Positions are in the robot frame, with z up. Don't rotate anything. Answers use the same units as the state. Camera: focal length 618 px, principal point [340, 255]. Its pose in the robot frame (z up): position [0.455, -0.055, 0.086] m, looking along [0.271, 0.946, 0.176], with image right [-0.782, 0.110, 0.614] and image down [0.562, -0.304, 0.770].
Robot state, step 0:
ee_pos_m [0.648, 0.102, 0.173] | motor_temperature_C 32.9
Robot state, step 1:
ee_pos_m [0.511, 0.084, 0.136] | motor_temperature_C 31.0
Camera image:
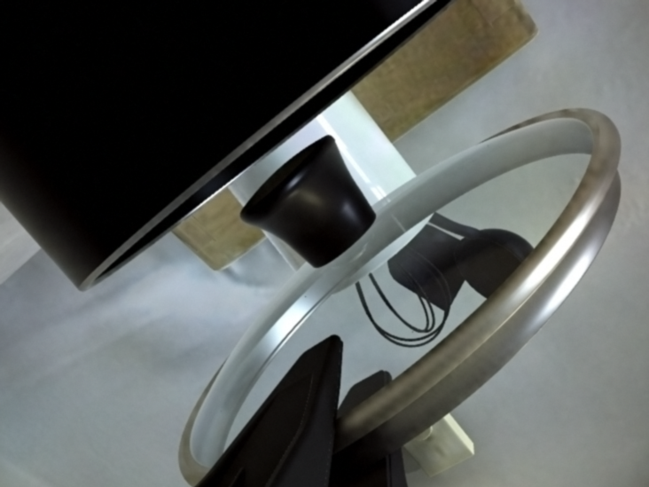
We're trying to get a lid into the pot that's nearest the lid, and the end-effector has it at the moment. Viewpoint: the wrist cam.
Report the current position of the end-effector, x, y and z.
[0.511, 0.084, 0.136]
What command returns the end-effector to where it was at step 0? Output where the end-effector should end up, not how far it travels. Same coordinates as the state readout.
[0.648, 0.102, 0.173]
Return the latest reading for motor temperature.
31.0 C
